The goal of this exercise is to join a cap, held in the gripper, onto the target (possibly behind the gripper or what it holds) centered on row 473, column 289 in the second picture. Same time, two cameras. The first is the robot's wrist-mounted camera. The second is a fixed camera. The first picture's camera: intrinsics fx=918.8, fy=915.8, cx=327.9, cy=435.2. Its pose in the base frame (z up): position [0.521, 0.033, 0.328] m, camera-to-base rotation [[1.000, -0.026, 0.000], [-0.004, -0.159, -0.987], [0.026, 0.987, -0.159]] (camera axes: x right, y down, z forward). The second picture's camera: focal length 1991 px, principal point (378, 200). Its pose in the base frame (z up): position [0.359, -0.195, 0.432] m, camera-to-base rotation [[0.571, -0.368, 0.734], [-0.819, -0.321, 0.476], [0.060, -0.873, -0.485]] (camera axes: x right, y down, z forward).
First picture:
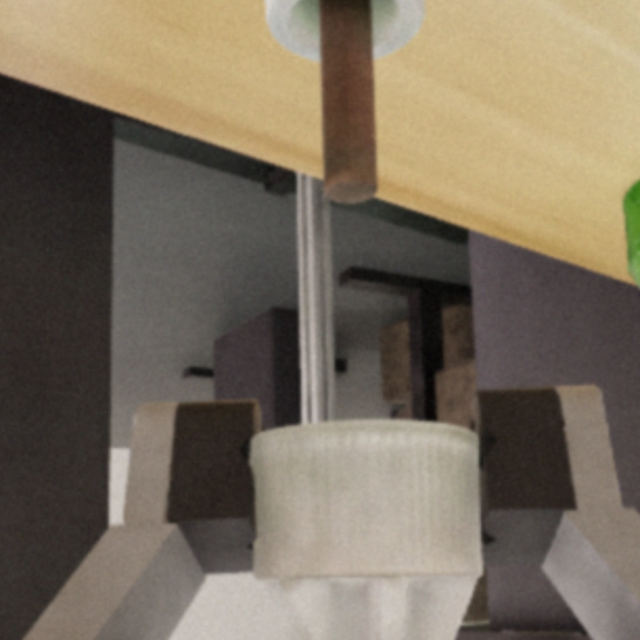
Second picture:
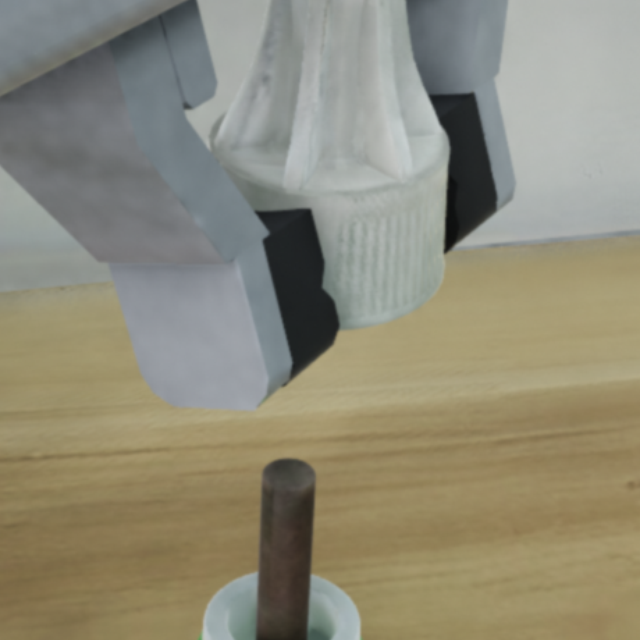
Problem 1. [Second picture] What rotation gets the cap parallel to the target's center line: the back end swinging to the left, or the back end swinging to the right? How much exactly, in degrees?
0°
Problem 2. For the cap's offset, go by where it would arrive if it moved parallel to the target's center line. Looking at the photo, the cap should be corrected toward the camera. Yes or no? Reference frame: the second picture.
No
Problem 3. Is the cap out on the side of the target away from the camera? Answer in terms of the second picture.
No
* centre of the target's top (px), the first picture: (350, 193)
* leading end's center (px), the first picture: (362, 439)
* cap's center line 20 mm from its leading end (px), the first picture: (368, 602)
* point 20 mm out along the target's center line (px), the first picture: (355, 346)
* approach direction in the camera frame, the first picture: [-0.03, -0.99, 0.16]
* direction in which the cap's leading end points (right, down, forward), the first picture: [-0.03, -0.99, 0.17]
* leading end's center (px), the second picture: (322, 268)
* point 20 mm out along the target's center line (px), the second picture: (295, 340)
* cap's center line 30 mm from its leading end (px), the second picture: (334, 36)
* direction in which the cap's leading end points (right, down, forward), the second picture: [-0.06, 0.88, 0.48]
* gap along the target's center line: 31.2 mm
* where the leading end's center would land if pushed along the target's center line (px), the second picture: (311, 480)
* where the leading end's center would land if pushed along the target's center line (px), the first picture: (354, 203)
